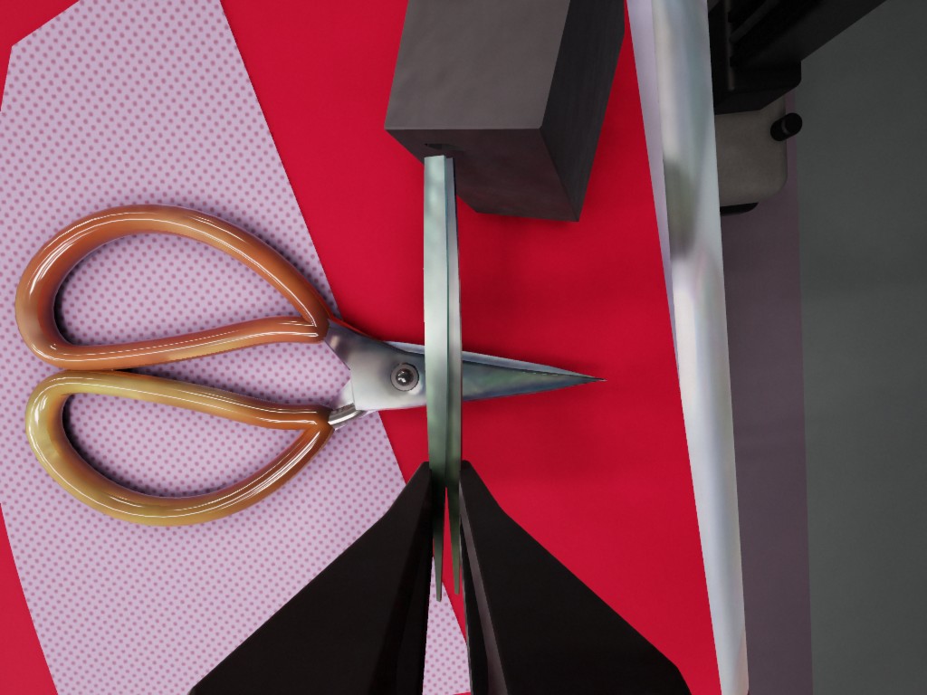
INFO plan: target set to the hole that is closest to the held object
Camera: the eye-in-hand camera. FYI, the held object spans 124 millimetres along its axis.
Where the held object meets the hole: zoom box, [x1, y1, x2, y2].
[310, 0, 610, 300]
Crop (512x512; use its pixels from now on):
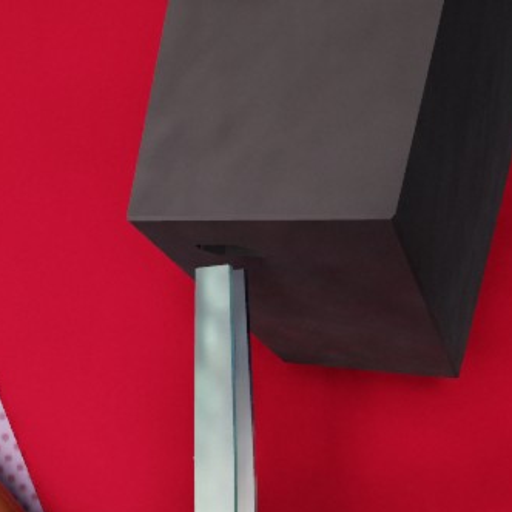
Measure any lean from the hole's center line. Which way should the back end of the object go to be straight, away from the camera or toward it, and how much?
Toward the camera, 7 degrees.
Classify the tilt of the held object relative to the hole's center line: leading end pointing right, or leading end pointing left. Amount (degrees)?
14 degrees left
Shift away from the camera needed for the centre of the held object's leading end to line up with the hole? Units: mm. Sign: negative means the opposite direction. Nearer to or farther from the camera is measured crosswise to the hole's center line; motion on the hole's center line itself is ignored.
9.0
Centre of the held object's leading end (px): (221, 267)
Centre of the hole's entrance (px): (230, 250)
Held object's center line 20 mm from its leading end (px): (224, 424)
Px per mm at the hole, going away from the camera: 2.9
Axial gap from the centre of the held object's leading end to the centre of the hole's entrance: 6.0 mm
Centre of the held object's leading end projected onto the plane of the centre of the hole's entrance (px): (230, 220)
